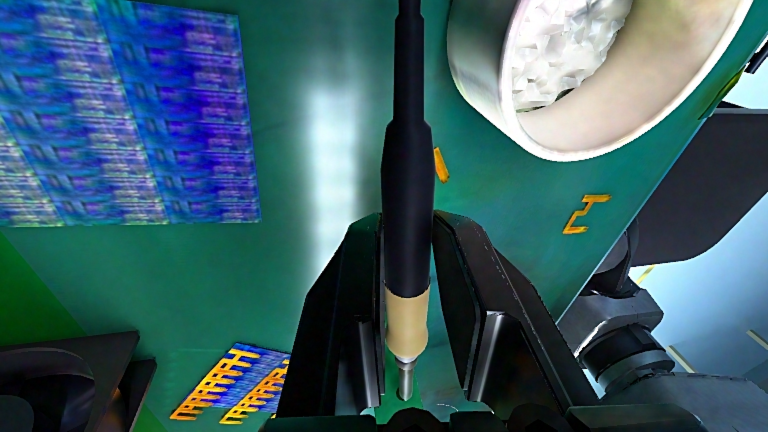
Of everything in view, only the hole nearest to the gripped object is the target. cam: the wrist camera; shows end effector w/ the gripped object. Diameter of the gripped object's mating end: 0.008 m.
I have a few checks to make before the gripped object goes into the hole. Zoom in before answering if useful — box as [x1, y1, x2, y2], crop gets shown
[350, 332, 450, 432]
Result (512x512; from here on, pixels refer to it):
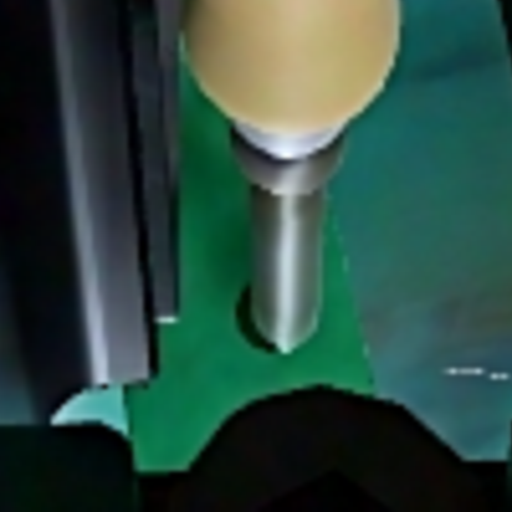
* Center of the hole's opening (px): (270,313)
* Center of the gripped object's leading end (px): (285,347)
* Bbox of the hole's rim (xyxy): [235, 276, 305, 351]
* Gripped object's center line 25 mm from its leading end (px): (286,264)
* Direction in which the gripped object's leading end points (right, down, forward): [0.04, 0.76, 0.65]
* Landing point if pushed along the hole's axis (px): (285,353)
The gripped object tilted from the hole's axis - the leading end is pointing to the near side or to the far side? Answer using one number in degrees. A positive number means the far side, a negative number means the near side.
+2
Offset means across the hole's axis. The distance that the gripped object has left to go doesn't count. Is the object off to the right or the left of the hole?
It's off to the right.
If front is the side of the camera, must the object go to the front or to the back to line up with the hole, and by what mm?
To the back, 4.6 mm.
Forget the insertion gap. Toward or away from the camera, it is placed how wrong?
Too much toward the camera
